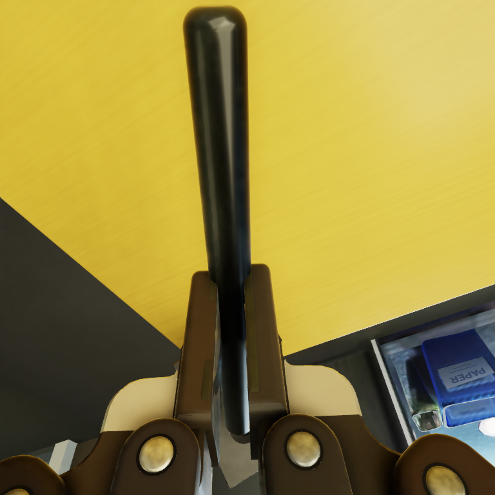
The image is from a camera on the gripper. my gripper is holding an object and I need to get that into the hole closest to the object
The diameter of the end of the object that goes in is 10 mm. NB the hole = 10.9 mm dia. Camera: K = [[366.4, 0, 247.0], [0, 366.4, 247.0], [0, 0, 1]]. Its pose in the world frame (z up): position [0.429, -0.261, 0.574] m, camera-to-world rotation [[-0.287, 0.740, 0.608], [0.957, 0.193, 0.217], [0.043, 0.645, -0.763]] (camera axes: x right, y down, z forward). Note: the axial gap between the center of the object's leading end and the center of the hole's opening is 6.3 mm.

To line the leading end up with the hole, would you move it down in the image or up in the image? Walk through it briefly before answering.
Leading end at (239, 424), hole at (243, 427)
Gap along the axis ≈ 6.3 mm
Pushed straight in, it lands at (238, 422)
Its miss has a component of 5.1 px up in the image
Scale that way ≈ 3.0 px/mm
Offset = 5.1 / 3.0 = 1.7 mm
Final answer: Down

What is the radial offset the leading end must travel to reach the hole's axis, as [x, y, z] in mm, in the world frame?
[0.4, 1.9, 1.5]

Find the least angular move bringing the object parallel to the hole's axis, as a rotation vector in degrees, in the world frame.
[-10, 33, -2]

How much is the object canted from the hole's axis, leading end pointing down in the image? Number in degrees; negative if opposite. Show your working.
Leading end at (239, 424)
50 mm back along its center line: (233, 330)
If it were straight, that would be at (243, 456)
The difference has a component of 123.4 px up in the image
At about 4.35 px/mm, that's 123.4 / 4.35 = 28.4 mm
Its back end leans asin(28.4 / 50) = 35° that way, so its leading end points down in the image
Final answer: +35

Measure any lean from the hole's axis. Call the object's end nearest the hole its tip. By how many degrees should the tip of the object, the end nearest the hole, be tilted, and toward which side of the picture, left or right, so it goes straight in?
3° to the left

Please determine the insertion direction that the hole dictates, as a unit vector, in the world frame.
[0.82, 0.23, -0.52]
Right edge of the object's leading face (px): (252, 424)
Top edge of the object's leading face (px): (239, 412)
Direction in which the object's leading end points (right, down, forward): [0.02, 0.80, 0.60]
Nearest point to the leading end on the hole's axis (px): (244, 429)
